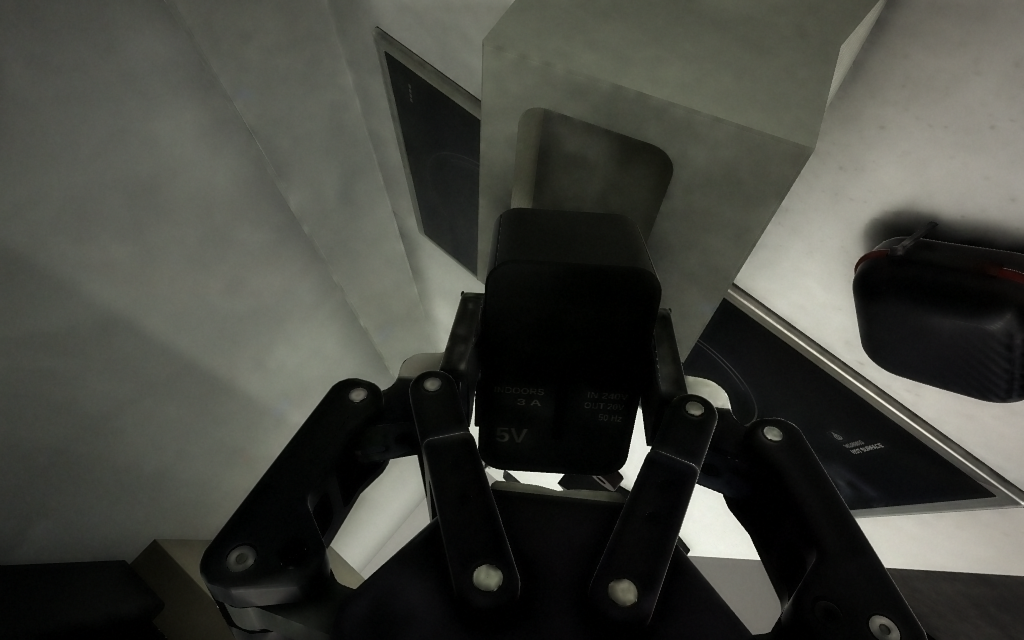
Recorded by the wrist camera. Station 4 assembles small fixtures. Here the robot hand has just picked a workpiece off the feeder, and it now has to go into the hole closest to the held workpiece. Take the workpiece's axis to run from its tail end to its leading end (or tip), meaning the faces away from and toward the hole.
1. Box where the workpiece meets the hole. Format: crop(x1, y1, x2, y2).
crop(300, 0, 860, 560)
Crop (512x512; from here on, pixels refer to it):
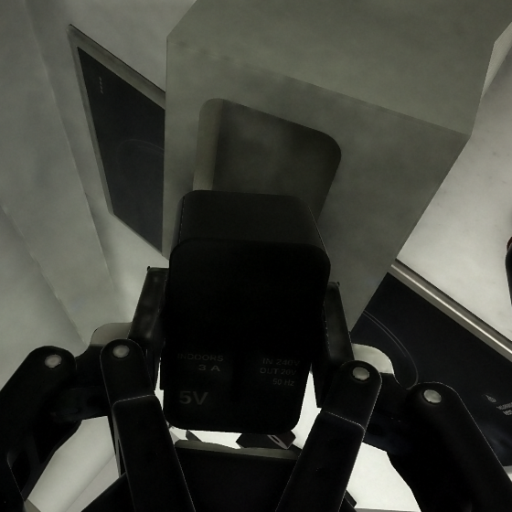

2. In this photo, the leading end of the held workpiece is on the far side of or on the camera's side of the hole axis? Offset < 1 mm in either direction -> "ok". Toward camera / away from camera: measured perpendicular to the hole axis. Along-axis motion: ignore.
Far side

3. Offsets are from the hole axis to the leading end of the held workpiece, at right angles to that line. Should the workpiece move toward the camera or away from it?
toward

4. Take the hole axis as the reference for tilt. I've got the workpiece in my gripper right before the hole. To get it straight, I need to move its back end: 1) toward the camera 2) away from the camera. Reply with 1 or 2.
2

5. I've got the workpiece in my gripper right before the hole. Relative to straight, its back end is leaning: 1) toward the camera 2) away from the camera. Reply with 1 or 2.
1

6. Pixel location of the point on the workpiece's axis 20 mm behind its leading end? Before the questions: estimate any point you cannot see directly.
(237, 313)

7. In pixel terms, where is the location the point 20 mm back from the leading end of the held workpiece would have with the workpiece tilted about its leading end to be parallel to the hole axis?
(215, 326)

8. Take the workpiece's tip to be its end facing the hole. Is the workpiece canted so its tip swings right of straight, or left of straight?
Left

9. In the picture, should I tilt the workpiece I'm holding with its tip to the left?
No

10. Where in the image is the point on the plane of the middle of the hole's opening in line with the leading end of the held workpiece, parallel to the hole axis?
(257, 240)

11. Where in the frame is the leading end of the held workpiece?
(235, 285)

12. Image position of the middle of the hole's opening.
(254, 197)

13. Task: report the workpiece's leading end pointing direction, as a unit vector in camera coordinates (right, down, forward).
[0.03, -0.51, 0.86]

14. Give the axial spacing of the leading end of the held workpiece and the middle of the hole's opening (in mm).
24

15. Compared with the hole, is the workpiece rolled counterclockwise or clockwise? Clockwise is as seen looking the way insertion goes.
Counterclockwise

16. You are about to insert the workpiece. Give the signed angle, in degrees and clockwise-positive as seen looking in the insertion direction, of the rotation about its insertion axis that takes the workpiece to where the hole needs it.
+6°
